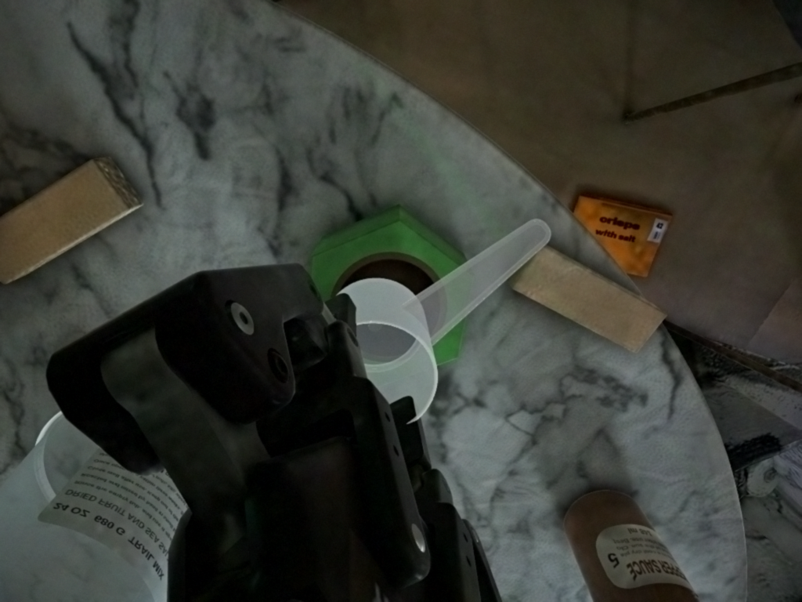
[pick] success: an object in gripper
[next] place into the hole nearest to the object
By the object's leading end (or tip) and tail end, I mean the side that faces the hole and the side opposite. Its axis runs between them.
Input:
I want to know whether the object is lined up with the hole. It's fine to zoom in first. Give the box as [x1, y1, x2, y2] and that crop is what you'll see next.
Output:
[290, 190, 500, 400]
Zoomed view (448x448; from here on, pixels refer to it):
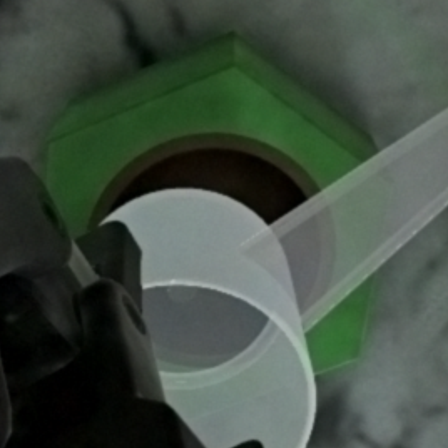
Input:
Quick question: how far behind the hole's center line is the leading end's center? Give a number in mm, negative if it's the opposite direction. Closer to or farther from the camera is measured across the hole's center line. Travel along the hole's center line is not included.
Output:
6.1
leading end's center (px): (182, 288)
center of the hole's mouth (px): (210, 255)
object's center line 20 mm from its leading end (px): (179, 332)
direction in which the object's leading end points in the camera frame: [-0.03, -0.37, 0.93]
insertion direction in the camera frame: [-0.02, -0.37, 0.93]
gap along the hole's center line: 3.3 mm
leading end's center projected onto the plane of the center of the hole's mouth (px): (182, 281)
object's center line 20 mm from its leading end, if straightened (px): (178, 332)
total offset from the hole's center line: 8.2 mm
